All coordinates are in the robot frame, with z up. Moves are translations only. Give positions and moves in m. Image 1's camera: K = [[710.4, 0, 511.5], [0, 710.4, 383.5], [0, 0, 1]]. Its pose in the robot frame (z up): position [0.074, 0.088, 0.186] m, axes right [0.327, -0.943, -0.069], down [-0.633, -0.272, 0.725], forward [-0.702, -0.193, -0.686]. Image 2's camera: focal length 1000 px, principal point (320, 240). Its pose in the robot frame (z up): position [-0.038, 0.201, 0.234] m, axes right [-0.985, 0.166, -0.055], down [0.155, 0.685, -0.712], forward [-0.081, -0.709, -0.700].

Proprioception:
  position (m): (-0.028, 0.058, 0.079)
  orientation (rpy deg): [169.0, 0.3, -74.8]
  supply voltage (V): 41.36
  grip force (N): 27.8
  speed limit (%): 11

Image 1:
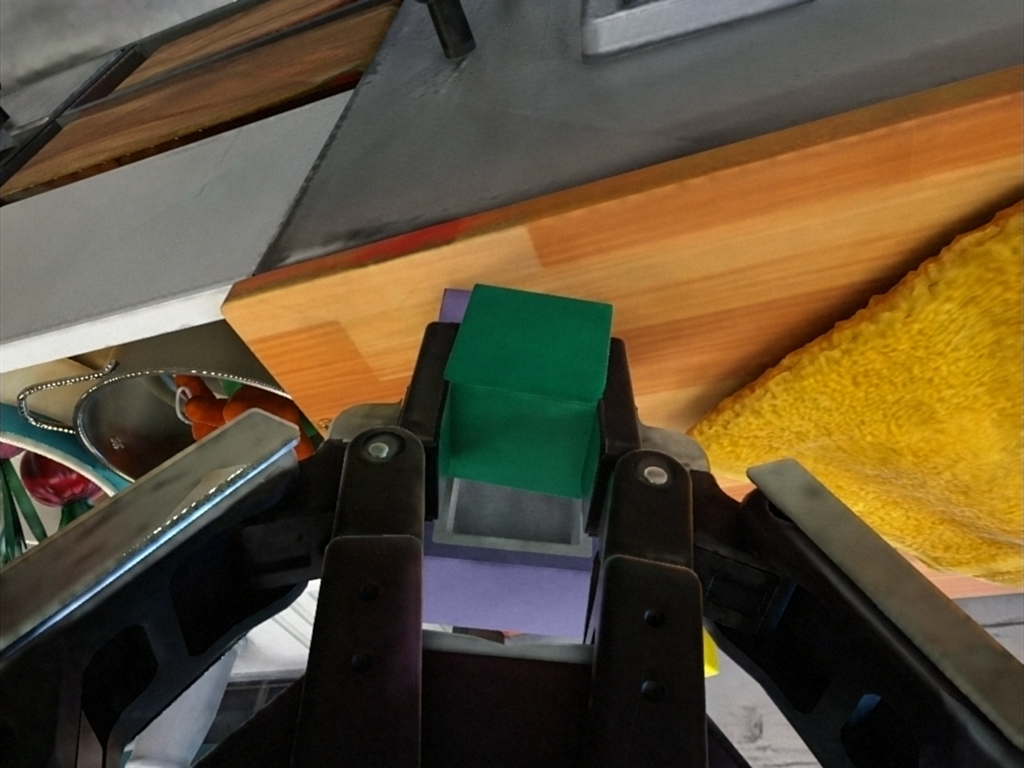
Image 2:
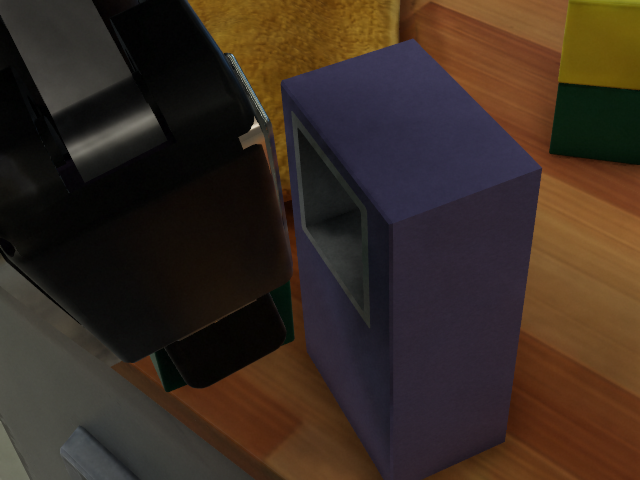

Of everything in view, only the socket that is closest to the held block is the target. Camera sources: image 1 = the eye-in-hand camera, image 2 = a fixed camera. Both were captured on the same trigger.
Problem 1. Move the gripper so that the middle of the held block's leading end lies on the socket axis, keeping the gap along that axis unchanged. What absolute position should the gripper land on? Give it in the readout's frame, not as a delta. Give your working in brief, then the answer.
Now at (-0.028, 0.058, 0.079)
Move by (0.000, 0.000, 0.002)
x: -0.028 + 0.000 = -0.028
y: 0.058 + 0.000 = 0.058
z: 0.079 + 0.002 = 0.081
Final answer: (-0.028, 0.058, 0.081)
